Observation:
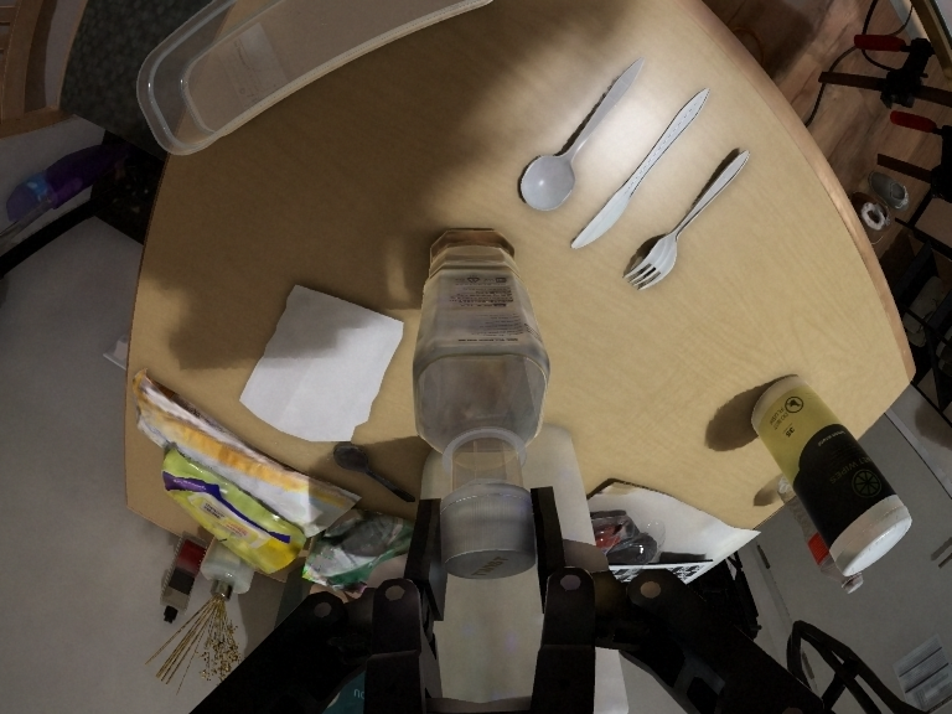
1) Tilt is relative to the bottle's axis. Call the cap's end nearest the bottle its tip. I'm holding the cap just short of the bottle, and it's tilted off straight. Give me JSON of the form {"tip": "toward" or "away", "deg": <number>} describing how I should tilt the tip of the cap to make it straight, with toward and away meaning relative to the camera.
{"tip": "away", "deg": 9.6}
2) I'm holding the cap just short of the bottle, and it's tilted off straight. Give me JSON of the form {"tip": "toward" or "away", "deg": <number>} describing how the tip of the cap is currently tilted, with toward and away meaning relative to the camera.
{"tip": "toward", "deg": 9.6}
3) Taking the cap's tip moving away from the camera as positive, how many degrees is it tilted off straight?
-9.6°
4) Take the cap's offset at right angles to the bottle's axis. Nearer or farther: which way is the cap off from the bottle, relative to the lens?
Nearer
